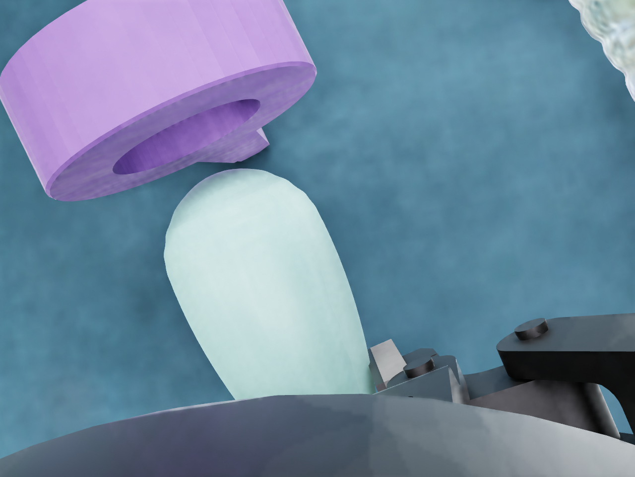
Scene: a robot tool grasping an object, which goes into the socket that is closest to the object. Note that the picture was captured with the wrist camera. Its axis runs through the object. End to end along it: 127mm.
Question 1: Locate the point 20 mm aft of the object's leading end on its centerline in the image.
(255, 267)
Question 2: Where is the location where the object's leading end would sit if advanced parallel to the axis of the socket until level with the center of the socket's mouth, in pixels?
(190, 131)
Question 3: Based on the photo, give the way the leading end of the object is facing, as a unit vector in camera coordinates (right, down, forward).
[-0.41, -0.91, -0.09]
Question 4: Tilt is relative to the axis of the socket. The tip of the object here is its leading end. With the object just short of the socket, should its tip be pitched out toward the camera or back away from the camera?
Back away from the camera
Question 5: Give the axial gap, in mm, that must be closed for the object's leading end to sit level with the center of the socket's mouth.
9 mm
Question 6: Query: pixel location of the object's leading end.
(211, 175)
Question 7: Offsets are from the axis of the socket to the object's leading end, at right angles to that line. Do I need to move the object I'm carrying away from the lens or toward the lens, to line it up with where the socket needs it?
I need to move it away from the lens.
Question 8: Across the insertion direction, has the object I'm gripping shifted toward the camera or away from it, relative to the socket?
It has shifted toward the camera.
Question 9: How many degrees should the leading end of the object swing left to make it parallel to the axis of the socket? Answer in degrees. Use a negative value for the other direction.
1
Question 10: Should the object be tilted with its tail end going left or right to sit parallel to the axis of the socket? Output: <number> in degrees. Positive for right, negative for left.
1
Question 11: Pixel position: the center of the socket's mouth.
(188, 138)
